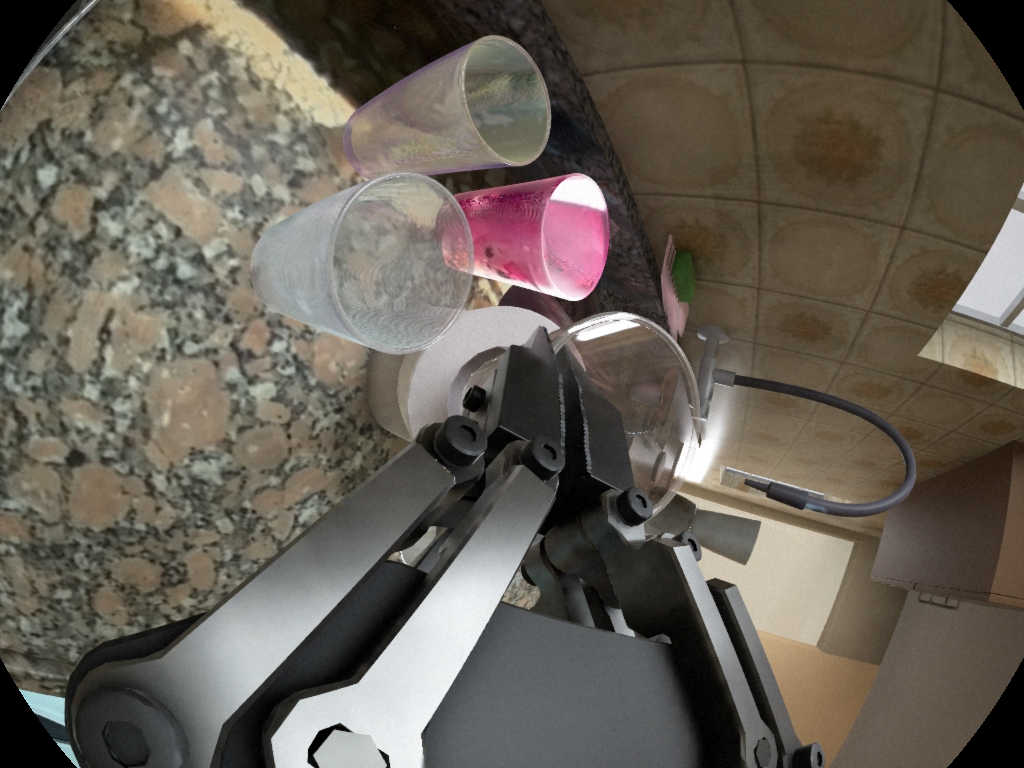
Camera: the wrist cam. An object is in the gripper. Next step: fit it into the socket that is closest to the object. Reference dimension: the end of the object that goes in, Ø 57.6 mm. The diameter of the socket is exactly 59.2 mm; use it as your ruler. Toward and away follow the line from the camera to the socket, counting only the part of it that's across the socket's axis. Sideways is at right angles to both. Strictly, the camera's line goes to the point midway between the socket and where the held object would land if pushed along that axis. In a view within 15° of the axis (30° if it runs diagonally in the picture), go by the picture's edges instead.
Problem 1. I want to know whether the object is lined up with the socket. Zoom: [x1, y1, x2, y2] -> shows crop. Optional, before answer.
[380, 300, 680, 600]
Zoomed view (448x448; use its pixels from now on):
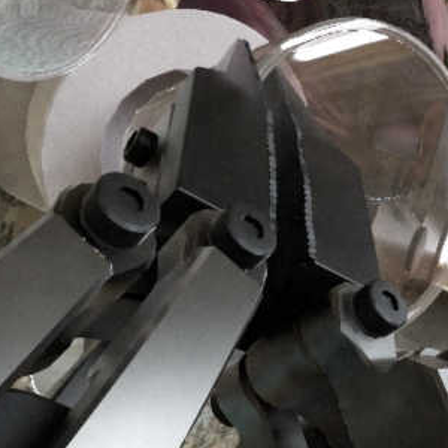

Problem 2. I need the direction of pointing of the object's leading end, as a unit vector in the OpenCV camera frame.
[-0.38, 0.00, 0.93]

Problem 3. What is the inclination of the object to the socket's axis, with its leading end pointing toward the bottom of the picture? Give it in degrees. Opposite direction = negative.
7

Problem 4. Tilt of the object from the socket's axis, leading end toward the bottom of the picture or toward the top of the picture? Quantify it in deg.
7° down

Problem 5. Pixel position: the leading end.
(191, 161)

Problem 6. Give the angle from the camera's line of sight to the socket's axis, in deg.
22

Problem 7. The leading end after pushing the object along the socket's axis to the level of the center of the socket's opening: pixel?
(186, 158)

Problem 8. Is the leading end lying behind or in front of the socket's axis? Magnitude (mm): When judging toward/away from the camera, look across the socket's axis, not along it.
0.4 mm behind

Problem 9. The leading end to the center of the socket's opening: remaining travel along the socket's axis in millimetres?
4.4 mm

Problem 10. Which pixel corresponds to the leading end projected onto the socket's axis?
(191, 159)

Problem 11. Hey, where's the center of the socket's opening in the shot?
(186, 156)

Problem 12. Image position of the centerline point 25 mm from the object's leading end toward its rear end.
(222, 165)

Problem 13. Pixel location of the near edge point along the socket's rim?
(110, 116)
